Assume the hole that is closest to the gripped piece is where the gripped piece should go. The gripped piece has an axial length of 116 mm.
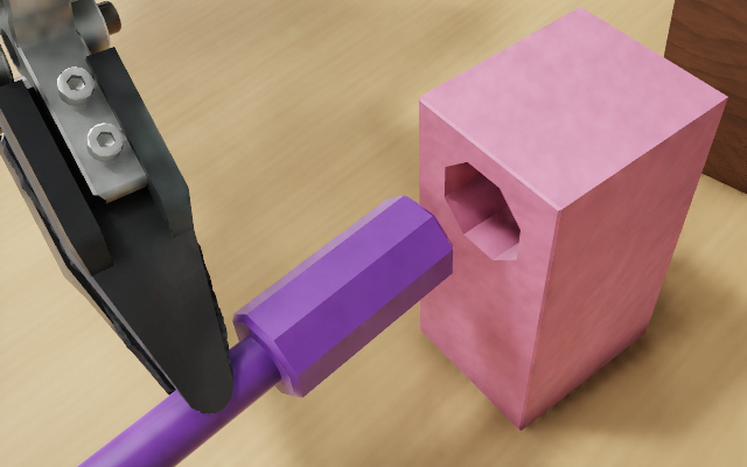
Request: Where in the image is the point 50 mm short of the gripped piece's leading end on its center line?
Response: (218,394)

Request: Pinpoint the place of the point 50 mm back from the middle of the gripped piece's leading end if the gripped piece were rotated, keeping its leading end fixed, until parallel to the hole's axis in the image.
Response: (201,373)

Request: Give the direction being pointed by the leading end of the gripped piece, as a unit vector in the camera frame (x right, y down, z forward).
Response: [0.73, -0.56, 0.40]

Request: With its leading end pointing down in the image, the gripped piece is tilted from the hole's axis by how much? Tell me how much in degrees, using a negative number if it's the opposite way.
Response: -5

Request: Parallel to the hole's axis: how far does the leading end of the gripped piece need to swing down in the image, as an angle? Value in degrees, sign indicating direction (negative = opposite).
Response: 5

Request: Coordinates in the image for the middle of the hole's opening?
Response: (480,212)

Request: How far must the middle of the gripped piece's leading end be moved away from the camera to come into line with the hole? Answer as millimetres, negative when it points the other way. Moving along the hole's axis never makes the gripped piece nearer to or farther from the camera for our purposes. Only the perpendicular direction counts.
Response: -1.5

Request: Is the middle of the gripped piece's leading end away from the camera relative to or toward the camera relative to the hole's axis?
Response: away

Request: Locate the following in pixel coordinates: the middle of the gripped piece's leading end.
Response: (422,233)

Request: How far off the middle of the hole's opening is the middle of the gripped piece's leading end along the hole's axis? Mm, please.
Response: 12.3 mm

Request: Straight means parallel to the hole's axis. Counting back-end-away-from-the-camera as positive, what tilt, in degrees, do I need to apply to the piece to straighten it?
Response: 2 degrees

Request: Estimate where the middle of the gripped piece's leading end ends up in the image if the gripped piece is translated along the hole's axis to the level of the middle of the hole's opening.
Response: (470,202)
